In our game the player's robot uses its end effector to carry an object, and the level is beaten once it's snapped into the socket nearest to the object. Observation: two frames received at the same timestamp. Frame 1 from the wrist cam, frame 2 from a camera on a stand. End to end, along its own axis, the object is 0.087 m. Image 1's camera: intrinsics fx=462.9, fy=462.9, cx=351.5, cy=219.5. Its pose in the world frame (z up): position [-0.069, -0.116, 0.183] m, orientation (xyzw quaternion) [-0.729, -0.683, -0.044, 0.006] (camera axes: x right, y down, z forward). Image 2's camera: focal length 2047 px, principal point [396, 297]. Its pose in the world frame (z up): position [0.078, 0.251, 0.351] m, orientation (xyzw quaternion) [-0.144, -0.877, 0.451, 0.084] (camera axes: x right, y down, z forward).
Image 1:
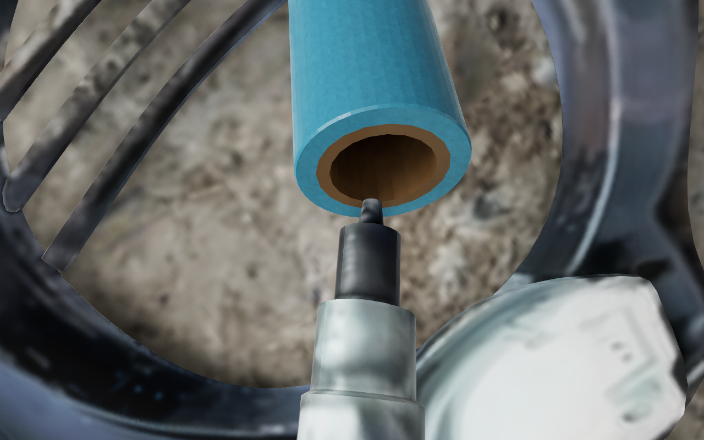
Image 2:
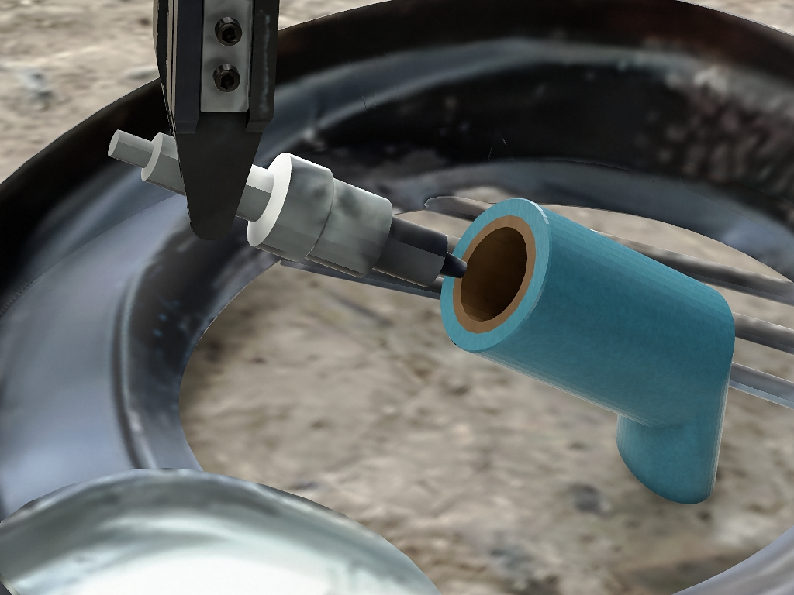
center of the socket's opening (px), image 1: [383, 171]
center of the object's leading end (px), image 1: [372, 202]
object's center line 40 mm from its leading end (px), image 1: [363, 407]
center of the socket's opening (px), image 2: [493, 273]
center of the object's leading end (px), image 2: [462, 270]
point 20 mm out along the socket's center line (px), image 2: [427, 244]
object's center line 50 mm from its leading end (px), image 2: [267, 198]
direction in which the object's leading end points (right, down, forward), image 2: [0.86, 0.31, 0.40]
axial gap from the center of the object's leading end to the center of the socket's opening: 5.5 mm
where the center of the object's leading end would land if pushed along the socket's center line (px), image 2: [480, 278]
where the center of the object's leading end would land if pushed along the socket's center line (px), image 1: [369, 181]
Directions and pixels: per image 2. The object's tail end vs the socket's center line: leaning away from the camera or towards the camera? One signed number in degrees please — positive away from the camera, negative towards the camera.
10
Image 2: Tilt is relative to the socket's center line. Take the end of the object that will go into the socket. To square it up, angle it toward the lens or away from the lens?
Away from the lens
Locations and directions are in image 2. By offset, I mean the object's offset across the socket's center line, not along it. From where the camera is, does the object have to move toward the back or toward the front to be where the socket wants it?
front
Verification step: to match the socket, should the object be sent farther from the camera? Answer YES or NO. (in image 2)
NO
